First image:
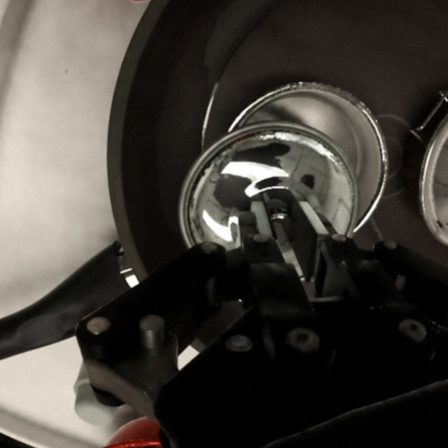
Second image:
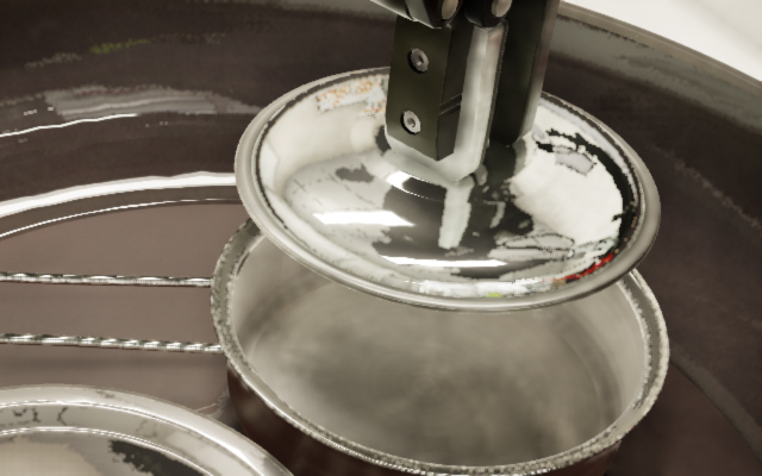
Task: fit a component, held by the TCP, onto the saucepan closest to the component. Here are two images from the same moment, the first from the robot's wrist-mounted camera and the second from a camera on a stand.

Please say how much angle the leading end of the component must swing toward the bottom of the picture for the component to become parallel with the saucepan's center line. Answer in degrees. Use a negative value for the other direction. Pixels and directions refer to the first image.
2
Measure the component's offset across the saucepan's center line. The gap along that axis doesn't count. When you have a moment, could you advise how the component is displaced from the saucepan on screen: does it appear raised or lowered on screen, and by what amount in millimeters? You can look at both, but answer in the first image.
Lowered, 15.9 mm
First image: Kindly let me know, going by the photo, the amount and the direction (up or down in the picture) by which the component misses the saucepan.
Down, 15.9 mm
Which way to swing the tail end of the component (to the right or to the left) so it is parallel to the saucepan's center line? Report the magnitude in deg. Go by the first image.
0 degrees
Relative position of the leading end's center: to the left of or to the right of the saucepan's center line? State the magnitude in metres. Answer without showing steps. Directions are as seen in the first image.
left, 0.0210 m
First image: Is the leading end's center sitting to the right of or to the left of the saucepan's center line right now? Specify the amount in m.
left, 0.0210 m
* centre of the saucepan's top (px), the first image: [307, 174]
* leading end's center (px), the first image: [272, 212]
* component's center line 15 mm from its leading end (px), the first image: [277, 225]
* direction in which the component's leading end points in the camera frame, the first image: [0.00, -0.35, 0.94]
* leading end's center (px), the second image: [447, 183]
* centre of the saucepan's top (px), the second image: [441, 305]
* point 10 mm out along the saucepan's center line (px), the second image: [449, 269]
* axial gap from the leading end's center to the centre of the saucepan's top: 0.0133 m
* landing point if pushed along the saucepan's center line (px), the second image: [438, 230]
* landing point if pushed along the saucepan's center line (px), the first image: [267, 202]
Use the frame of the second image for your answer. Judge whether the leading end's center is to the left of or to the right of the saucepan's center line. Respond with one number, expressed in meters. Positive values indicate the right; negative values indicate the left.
-0.0038
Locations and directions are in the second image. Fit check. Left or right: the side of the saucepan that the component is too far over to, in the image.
Left
